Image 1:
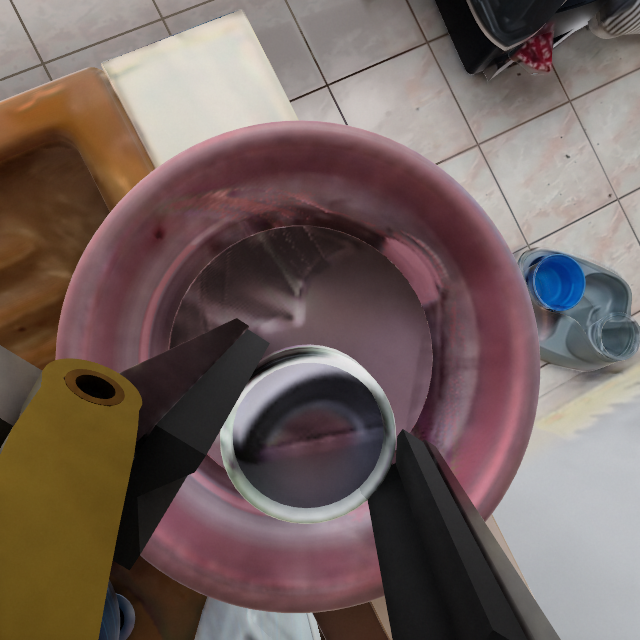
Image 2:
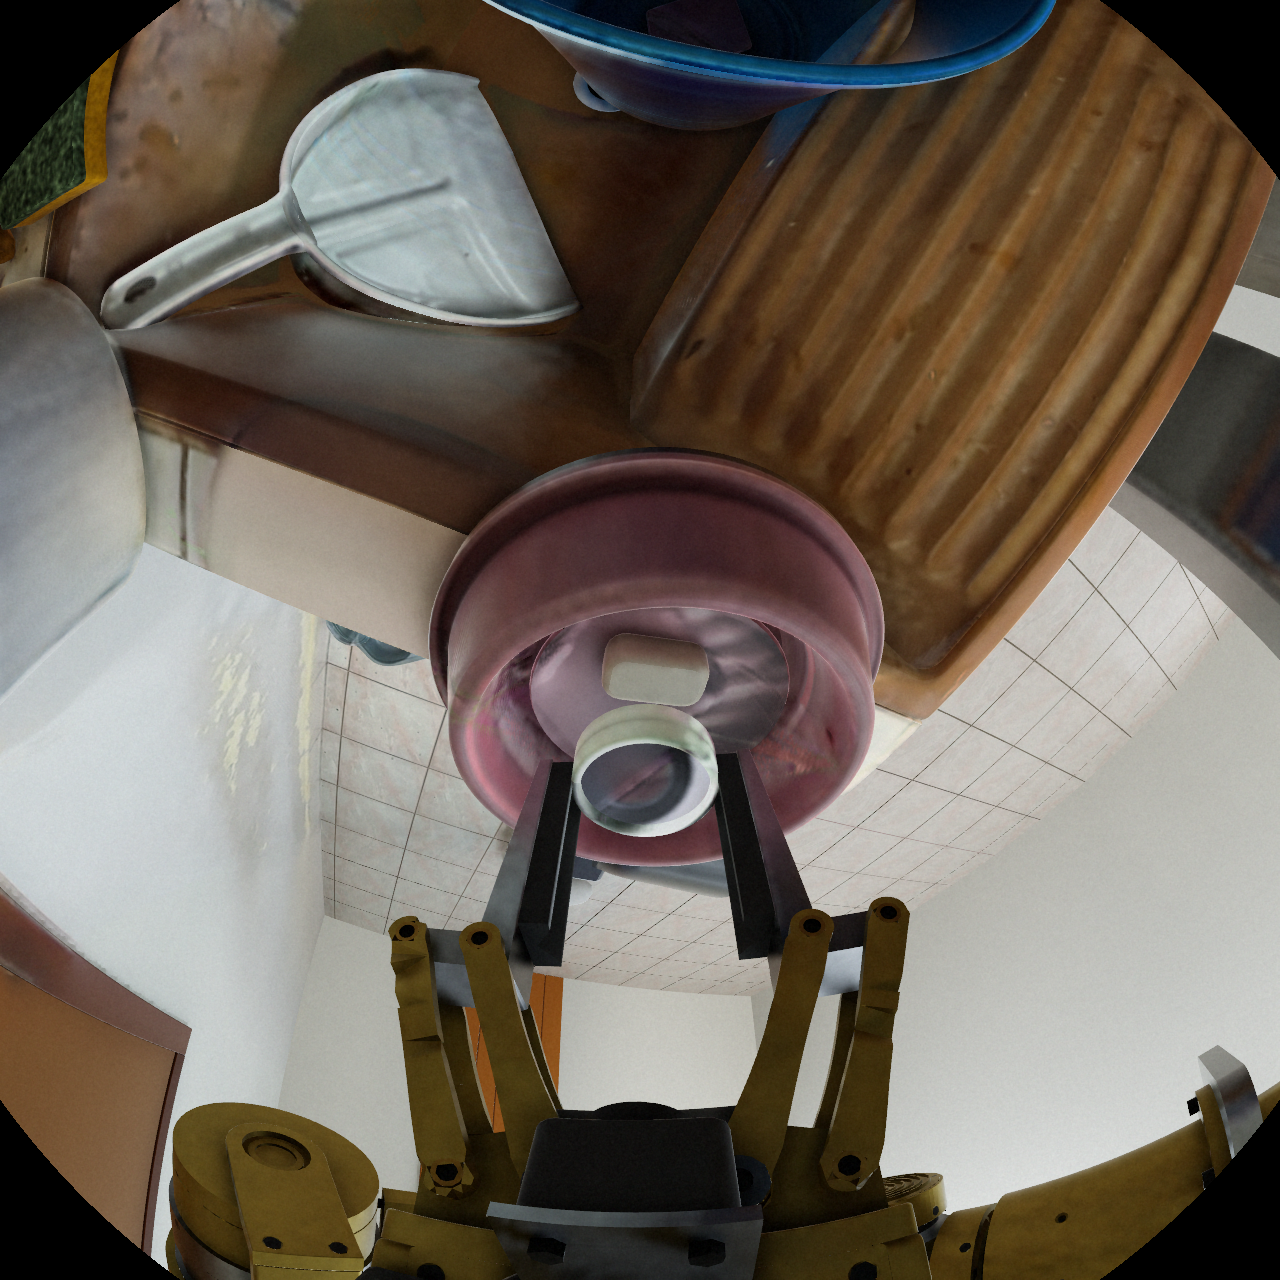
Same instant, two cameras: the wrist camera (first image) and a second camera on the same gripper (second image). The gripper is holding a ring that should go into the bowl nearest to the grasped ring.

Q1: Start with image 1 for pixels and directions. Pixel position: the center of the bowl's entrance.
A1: (318, 356)
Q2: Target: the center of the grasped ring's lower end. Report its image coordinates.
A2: (307, 421)
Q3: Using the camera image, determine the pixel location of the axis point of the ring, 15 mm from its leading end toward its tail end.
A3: (309, 438)
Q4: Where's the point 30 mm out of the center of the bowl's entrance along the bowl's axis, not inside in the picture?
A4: (332, 360)
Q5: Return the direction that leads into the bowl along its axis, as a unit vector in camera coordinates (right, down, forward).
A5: [-0.13, 0.05, 0.99]
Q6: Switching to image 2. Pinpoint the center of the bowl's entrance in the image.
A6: (665, 769)
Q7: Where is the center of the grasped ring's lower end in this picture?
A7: (645, 757)
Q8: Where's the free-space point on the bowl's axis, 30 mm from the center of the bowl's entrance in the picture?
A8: (669, 835)
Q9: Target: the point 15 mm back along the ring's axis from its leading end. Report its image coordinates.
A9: (645, 788)
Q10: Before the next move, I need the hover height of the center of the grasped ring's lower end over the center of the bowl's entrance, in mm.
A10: 9.8 mm
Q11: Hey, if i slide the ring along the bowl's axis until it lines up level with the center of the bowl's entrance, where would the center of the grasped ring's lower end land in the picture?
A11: (644, 736)
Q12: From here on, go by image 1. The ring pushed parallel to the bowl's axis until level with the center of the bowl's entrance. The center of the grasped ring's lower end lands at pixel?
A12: (304, 415)
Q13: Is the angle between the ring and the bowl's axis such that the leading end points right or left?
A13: Right
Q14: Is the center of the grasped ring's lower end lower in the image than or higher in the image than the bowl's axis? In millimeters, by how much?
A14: Lower, 19.8 mm
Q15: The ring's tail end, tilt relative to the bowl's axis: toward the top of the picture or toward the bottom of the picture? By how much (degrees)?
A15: Down, 6.4 degrees
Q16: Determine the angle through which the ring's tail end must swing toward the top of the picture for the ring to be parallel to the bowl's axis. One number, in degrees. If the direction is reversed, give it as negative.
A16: 6.4
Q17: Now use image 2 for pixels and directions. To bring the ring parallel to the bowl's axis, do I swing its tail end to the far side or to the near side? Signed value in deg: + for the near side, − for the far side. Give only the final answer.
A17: -7.3
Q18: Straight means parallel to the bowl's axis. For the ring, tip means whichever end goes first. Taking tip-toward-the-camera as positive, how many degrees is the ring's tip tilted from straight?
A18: -7.3 degrees
